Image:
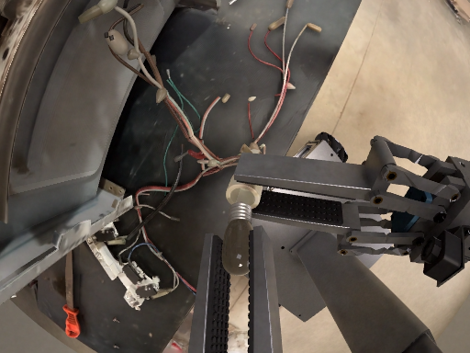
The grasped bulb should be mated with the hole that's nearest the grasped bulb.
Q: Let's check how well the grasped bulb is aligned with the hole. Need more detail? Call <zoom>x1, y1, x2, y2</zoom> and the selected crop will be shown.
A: <zoom>180, 170, 310, 300</zoom>
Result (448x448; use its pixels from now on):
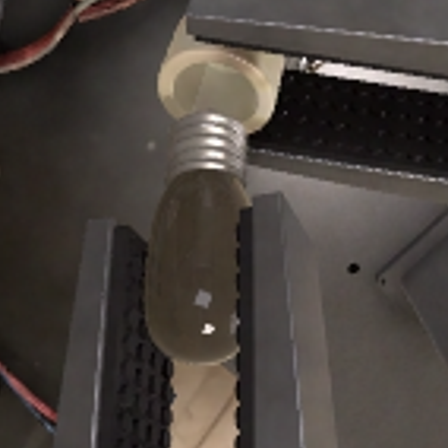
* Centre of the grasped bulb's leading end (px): (208, 113)
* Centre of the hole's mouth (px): (214, 97)
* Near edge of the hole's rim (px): (224, 66)
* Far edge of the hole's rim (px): (205, 125)
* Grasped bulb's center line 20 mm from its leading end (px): (204, 211)
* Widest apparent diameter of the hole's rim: 86 px
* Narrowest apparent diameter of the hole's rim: 61 px
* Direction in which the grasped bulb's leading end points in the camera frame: [0.05, -0.71, 0.70]
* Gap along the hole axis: 2.4 mm
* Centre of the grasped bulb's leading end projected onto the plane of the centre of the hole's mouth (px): (211, 104)
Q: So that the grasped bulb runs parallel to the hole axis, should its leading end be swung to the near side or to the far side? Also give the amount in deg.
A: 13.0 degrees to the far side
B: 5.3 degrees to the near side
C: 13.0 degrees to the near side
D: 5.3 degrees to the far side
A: D
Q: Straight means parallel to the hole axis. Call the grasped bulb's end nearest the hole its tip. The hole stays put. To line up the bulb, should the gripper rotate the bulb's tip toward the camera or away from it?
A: Rotate the tip 5.3° away from the camera.
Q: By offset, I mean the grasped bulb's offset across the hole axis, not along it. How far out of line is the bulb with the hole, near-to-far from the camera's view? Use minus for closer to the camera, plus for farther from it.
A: +1.9 mm
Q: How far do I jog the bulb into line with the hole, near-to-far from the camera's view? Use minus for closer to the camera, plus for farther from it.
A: -1.9 mm
